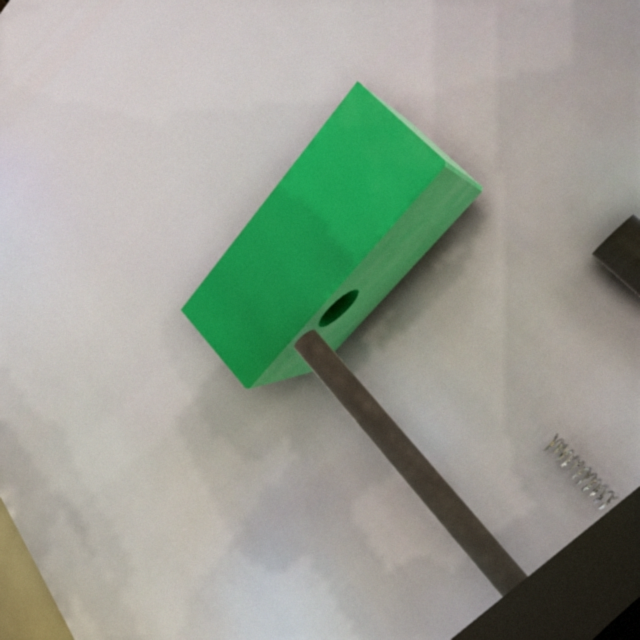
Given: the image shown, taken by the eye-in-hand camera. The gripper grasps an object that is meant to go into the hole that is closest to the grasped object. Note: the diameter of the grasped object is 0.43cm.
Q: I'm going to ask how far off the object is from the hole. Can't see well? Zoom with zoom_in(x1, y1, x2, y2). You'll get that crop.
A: zoom_in(100, 200, 470, 570)
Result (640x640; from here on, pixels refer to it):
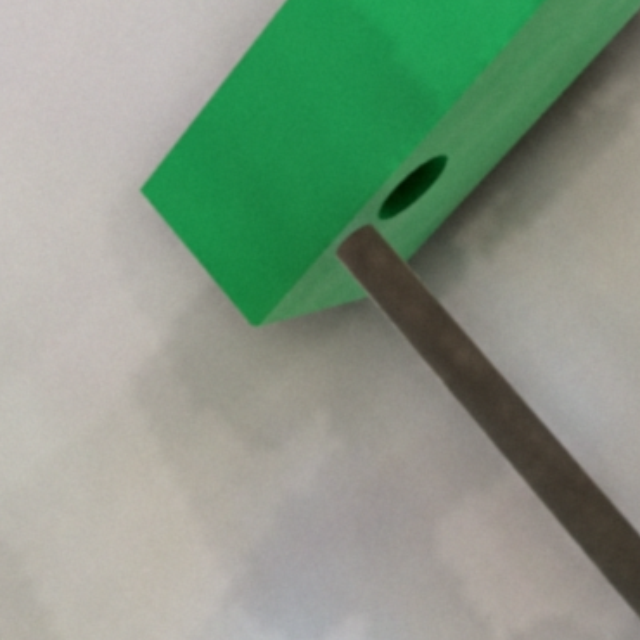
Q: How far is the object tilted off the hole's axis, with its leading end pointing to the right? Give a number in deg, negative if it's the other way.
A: 1
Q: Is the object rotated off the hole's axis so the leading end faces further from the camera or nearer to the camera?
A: further
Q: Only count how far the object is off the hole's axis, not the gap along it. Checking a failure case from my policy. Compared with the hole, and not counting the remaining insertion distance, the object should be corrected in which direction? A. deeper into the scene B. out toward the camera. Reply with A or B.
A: A
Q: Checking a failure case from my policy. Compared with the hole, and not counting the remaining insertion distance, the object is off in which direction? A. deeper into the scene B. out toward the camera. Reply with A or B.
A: B
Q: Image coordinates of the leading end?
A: (355, 241)
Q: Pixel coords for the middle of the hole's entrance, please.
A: (413, 187)
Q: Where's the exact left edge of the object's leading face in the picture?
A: (336, 257)
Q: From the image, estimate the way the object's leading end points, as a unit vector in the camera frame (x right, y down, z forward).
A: [-0.62, -0.71, 0.34]
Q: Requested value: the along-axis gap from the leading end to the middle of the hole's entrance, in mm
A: 6.1
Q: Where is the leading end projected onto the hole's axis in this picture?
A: (449, 226)
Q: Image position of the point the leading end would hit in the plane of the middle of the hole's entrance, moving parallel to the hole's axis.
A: (312, 193)
